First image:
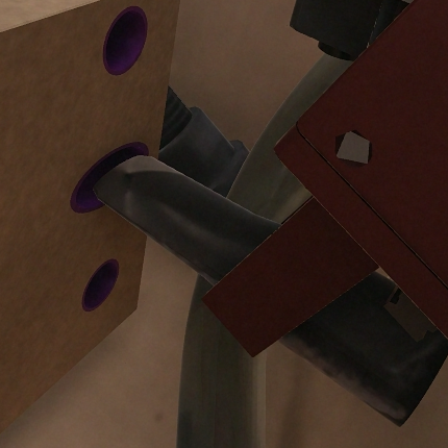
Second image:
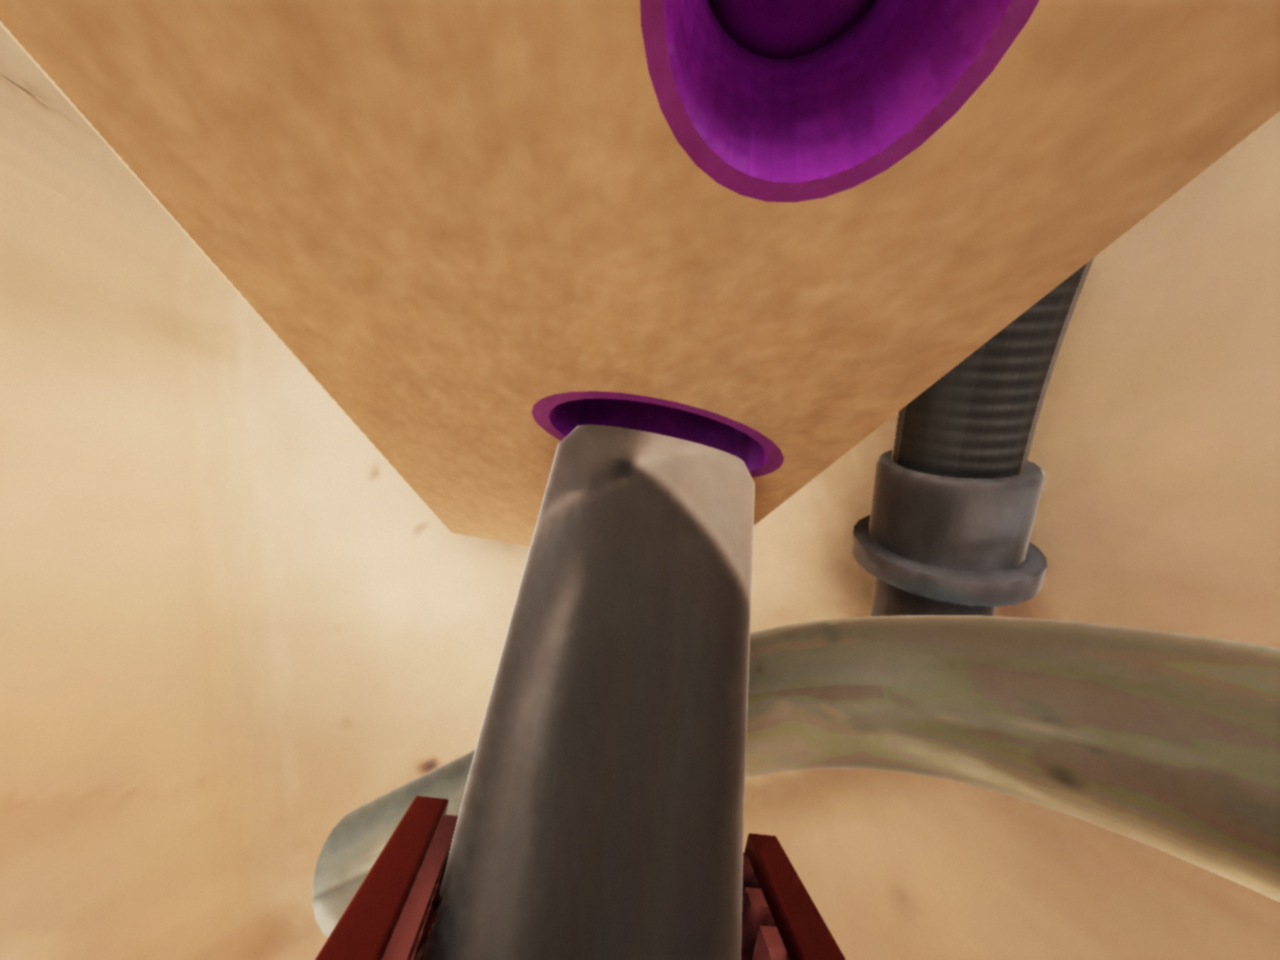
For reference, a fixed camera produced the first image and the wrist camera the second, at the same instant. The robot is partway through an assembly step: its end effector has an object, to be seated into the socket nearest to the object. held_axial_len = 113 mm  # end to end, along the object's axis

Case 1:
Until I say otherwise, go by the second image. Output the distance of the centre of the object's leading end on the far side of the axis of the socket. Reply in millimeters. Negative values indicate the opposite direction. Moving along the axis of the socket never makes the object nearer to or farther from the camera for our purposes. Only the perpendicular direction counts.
-3

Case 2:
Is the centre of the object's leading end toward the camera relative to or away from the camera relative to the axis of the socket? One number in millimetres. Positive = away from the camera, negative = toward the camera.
-3

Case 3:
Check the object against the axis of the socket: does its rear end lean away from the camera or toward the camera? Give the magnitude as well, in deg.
7° away
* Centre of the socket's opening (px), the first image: (112, 176)
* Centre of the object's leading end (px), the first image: (119, 172)
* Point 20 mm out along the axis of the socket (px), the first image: (159, 200)
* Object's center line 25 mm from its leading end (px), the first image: (178, 210)
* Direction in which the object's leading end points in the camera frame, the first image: [-0.81, -0.49, 0.33]
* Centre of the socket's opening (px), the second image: (660, 441)
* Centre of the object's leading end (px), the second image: (661, 445)
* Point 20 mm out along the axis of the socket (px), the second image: (644, 557)
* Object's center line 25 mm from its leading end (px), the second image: (636, 611)
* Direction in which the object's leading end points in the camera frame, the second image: [0.15, -0.93, 0.32]
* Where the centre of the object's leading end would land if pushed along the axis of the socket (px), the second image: (663, 431)
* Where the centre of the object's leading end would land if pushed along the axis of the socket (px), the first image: (112, 169)
